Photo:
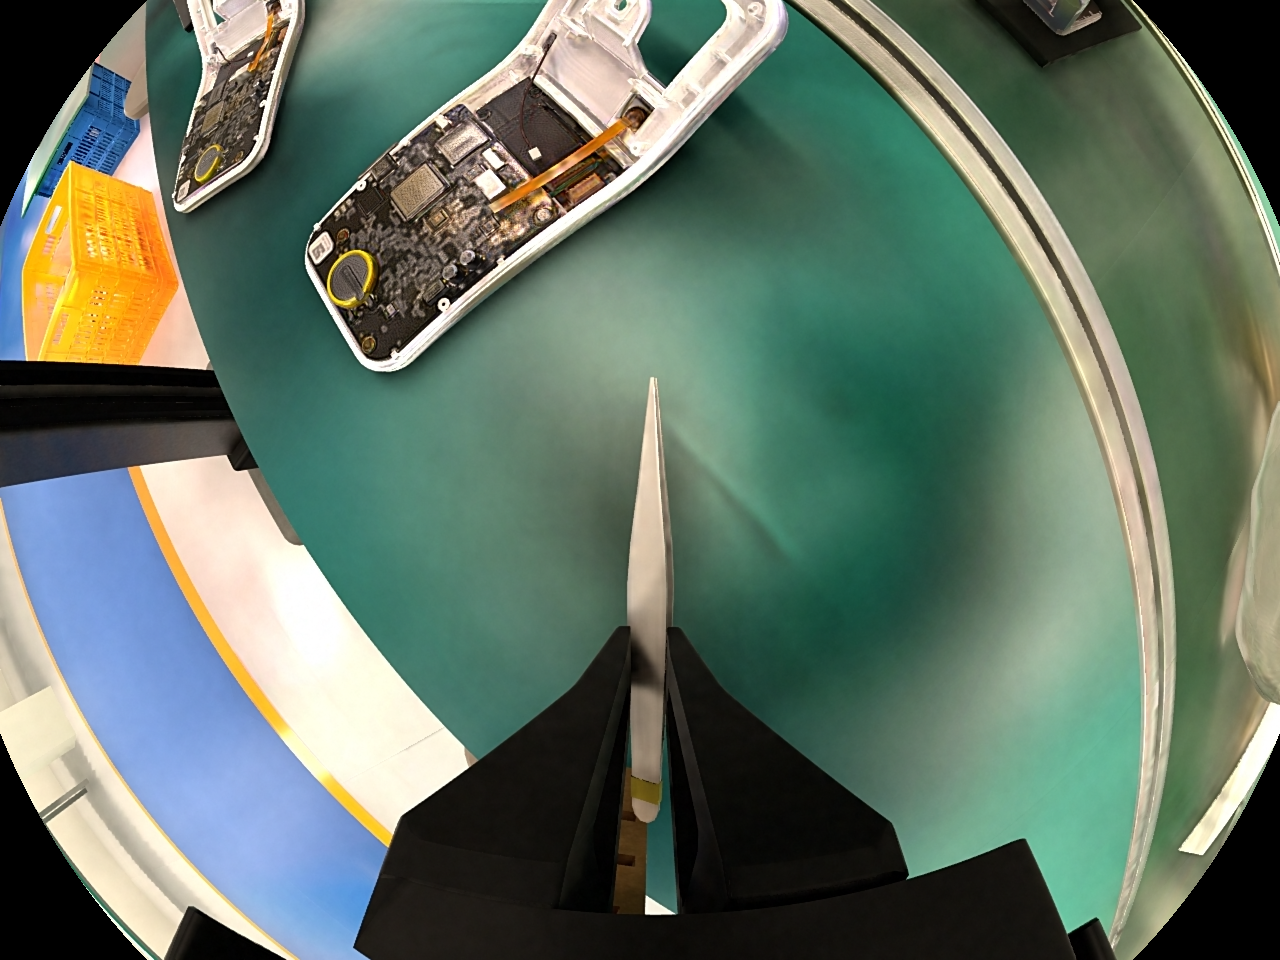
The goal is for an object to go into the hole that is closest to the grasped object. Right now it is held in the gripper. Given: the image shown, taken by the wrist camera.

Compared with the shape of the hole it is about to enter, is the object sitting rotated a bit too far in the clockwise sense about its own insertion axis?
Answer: Yes
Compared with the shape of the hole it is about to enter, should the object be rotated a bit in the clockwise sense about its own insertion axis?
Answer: No
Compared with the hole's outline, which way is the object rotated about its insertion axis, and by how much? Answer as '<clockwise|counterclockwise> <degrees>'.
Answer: clockwise 23
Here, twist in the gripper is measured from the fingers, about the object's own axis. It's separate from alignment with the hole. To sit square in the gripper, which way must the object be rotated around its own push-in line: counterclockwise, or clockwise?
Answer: It must be rotated counterclockwise, by 24 degrees.
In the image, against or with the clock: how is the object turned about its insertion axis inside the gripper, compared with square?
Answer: with the clock
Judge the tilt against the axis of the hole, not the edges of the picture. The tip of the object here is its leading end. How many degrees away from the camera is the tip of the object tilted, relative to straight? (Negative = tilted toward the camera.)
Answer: 4°
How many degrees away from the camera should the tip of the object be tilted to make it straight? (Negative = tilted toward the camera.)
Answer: -4°
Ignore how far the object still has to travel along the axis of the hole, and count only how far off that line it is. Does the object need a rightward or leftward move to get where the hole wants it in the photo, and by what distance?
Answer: Leftward, 4.1 mm
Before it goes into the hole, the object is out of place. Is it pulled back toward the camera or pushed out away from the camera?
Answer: Pushed out
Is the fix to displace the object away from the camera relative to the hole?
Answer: No
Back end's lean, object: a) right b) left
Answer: b
